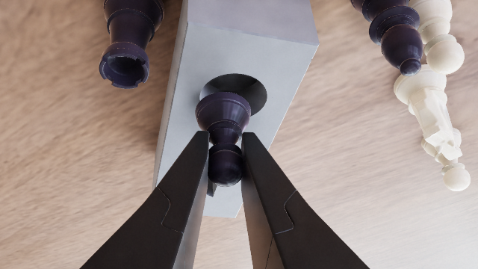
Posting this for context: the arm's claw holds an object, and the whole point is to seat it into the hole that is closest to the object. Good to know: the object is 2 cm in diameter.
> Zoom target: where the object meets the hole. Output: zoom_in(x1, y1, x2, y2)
zoom_in(150, 10, 320, 180)
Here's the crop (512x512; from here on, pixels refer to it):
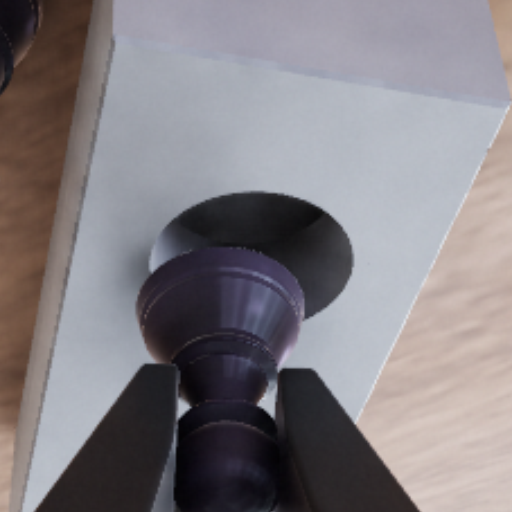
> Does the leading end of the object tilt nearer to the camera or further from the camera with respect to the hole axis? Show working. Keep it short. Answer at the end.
If it were straight, the object would be seen about 48° from end-on
It's seen about 44° from end-on
Its back end leans 48 - 44 = 4° nearer to the camera, so its leading end points further from the camera
=> Further
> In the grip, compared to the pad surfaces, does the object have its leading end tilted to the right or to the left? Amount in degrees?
2° left
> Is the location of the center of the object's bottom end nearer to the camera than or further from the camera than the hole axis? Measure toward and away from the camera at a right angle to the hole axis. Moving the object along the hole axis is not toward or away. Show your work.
Leading end at (220, 308), hole at (252, 265)
Gap along the axis ≈ 3.7 mm
Pushed straight in, it lands at (219, 285)
Its miss has a component of 18.8 px further from the camera
Scale that way ≈ 5.69 px/mm
Offset = 18.8 / 5.69 = 3.3 mm
=> Further
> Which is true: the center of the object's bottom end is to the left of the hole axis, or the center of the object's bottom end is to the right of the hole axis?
Left
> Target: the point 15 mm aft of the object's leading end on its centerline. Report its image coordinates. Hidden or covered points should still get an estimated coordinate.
(224, 402)
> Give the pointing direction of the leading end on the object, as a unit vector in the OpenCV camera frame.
[-0.05, -0.73, 0.68]
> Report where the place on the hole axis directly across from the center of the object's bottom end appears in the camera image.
(253, 288)
